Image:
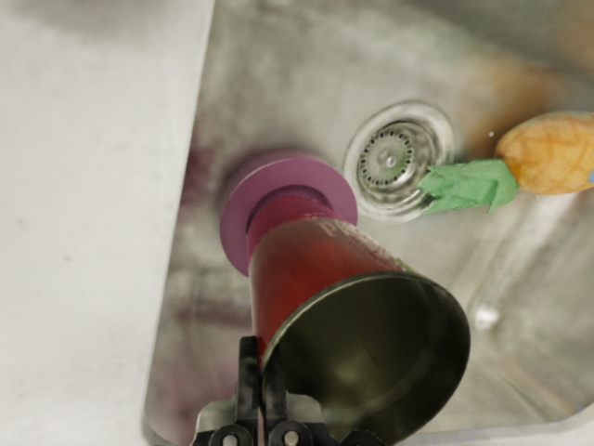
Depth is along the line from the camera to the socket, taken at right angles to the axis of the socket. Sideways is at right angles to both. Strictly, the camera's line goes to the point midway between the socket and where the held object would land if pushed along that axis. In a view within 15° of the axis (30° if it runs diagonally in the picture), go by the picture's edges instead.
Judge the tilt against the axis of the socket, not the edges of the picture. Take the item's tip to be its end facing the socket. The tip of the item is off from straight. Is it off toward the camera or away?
away
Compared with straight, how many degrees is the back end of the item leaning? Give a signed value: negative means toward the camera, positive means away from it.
-7°
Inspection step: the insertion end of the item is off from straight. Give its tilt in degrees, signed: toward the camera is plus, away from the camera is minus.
-7°
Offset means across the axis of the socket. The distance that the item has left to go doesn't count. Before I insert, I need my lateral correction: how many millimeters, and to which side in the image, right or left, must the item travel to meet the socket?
3.9 mm, right
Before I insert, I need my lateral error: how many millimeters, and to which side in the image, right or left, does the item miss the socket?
3.9 mm, left
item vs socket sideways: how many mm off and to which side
3.9 mm, left
